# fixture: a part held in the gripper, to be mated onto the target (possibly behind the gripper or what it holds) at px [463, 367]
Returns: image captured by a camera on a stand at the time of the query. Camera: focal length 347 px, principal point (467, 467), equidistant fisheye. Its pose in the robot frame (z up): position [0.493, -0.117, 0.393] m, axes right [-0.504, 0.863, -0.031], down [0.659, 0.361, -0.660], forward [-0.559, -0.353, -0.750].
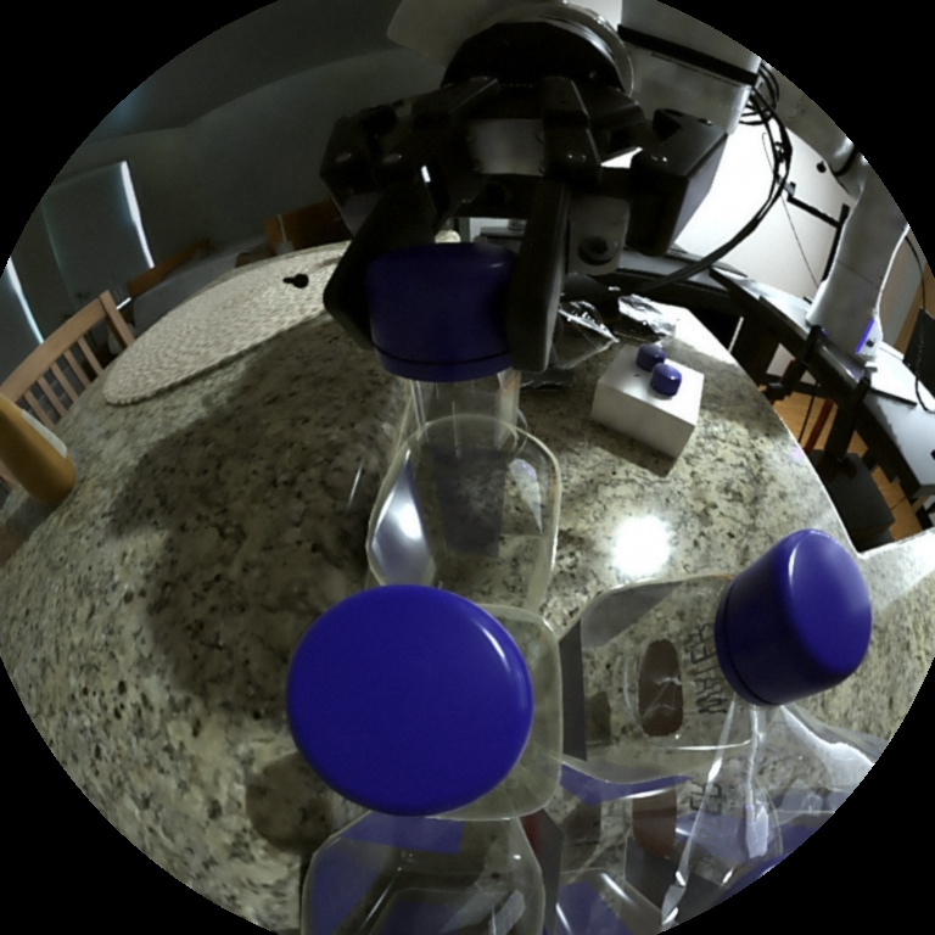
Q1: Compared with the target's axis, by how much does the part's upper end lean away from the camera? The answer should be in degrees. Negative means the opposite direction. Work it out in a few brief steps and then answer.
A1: If it were straight, the part would be seen about 62° from end-on
It's seen about 65° from end-on
Its upper end leans 65 - 62 = 3° farther from the camera, so its lower end points closer to the camera
Final answer: +3
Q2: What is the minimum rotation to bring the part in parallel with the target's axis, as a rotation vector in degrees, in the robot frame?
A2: [-1, 3, 0]
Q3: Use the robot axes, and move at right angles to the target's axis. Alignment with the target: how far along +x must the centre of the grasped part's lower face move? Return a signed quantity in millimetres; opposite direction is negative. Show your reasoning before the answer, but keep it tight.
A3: Move right ≈ 2.6 mm, along [-0.55, 0.84, 0.00]
Move farther from the camera ≈ 1.9 mm, along [-0.84, -0.55, 0.00]
x: 2.6 × -0.55 + 1.9 × -0.84 = -3.0 mm
Final answer: -3.0
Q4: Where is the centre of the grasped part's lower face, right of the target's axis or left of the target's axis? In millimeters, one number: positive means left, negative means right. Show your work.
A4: Lower end at (449, 344), target at (463, 367)
Gap along the axis ≈ 7.1 mm
Pushed straight on, it lands at (451, 373)
Its miss has a component of 11.7 px left
Scale that way ≈ 4.5 px/mm
Offset = 11.7 / 4.5 = 2.6 mm
Final answer: +2.6
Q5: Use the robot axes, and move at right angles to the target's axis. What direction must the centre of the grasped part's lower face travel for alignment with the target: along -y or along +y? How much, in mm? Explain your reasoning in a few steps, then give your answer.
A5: Move right ≈ 2.6 mm, along [-0.55, 0.84, 0.00]
Move farther from the camera ≈ 1.9 mm, along [-0.84, -0.55, 0.00]
y: 2.6 × 0.84 + 1.9 × -0.55 = 1.1 mm
Final answer: 1.1 mm +y
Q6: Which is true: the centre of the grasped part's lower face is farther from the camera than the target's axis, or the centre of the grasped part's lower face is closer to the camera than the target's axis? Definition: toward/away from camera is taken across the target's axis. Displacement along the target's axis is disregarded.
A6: closer
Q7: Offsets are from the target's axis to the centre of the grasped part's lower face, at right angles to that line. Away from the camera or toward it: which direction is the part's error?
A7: Toward the camera.
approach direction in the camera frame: [0.03, 0.66, 0.75]
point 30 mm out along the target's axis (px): (457, 235)
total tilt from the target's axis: 3°
